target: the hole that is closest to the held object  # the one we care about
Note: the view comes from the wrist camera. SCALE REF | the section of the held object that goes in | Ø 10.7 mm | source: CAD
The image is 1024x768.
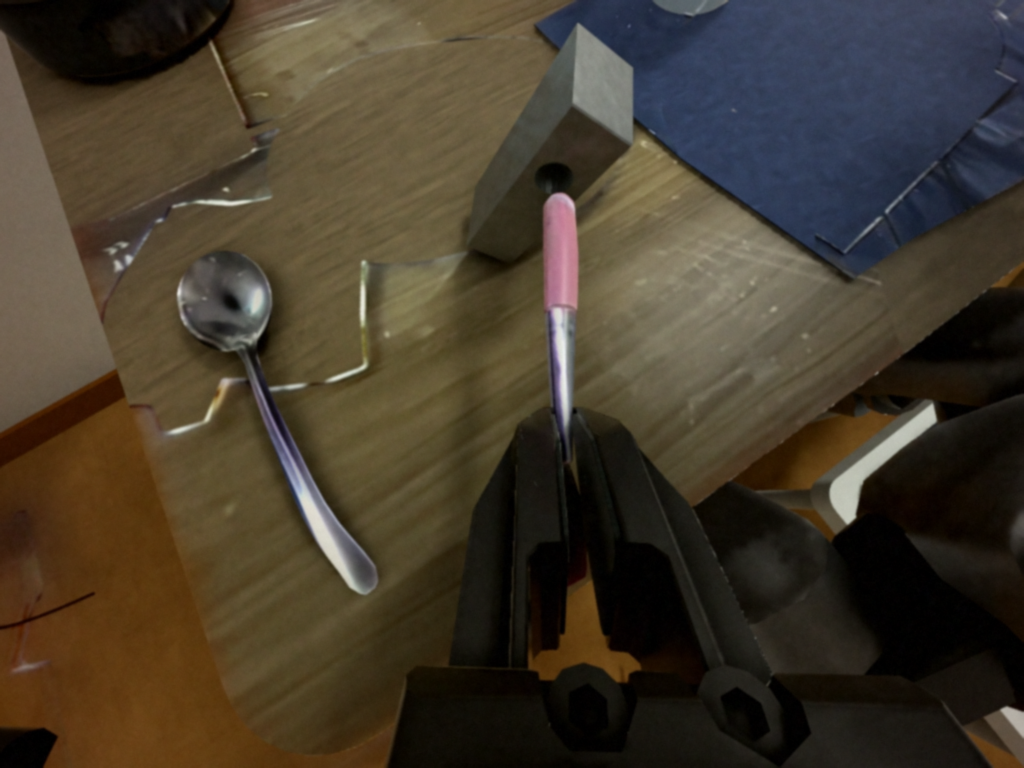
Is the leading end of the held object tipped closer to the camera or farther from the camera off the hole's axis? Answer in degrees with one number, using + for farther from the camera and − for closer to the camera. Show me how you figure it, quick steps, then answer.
If it were straight, the held object would be seen about 47° from end-on
It's seen about 46° from end-on
Its tail end leans 47 - 46 = 1° closer to the camera, so its leading end points farther from the camera
Answer: 1
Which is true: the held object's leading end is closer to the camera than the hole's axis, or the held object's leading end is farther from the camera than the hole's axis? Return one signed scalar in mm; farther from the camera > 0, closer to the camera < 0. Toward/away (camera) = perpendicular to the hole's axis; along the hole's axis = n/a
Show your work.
Leading end at (558, 198), hole at (553, 178)
Gap along the axis ≈ 12.7 mm
Pushed straight in, it lands at (560, 169)
Its miss has a component of 9.8 px closer to the camera
Scale that way ≈ 2.31 px/mm
Offset = 9.8 / 2.31 = 4.2 mm
Answer: -4.2
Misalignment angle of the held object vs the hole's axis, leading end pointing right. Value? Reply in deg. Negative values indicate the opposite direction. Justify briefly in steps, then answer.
Leading end at (558, 198)
50 mm back along its center line: (560, 332)
If it were straight, that would be at (549, 332)
The difference has a component of 11.0 px right
At about 3.32 px/mm, that's 11.0 / 3.32 = 3.3 mm
Its tail end leans asin(3.3 / 50) = 4° that way, so its leading end points left
Answer: -4
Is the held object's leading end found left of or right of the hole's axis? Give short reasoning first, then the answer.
Leading end at (558, 198), hole at (553, 178)
Gap along the axis ≈ 12.7 mm
Pushed straight in, it lands at (560, 169)
Its miss has a component of 6.2 px right
Scale that way ≈ 2.81 px/mm
Offset = 6.2 / 2.81 = 2.2 mm
Answer: Right
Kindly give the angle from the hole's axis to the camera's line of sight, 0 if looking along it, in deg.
45
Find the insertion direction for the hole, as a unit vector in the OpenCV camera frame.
[0.09, -0.95, 0.29]
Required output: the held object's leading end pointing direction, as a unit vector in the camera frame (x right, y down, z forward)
[0.03, -0.95, 0.30]
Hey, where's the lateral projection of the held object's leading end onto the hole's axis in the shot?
(551, 207)
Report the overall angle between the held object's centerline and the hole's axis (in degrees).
4
